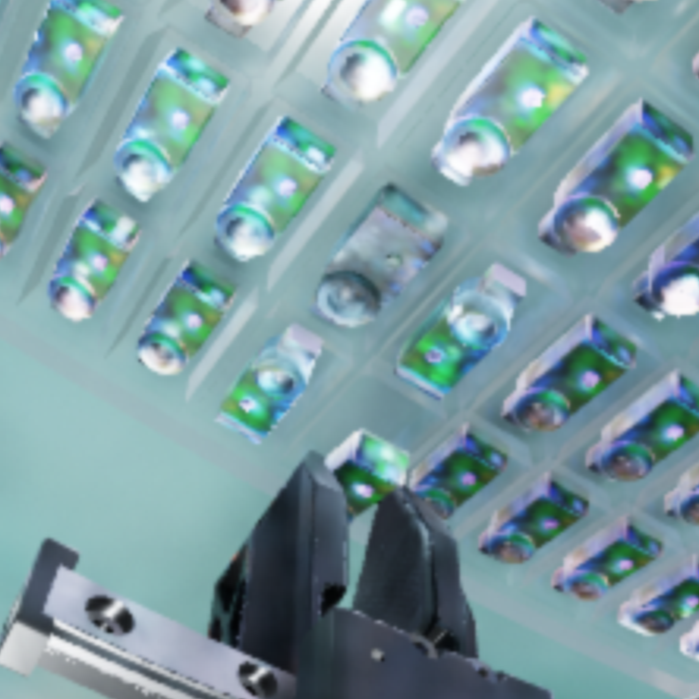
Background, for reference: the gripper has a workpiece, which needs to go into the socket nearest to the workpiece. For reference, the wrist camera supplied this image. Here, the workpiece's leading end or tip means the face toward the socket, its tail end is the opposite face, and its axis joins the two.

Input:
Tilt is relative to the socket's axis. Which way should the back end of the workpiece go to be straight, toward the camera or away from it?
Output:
Toward the camera, by 7°.
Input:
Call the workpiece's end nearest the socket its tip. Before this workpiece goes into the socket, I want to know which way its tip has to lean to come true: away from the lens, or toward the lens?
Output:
Away from the lens
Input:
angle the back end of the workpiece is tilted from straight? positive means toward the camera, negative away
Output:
-7°
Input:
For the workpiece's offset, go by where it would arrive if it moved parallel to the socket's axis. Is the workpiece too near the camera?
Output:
Yes
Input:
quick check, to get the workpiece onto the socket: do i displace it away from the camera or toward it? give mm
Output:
away from the camera, 4.1 mm
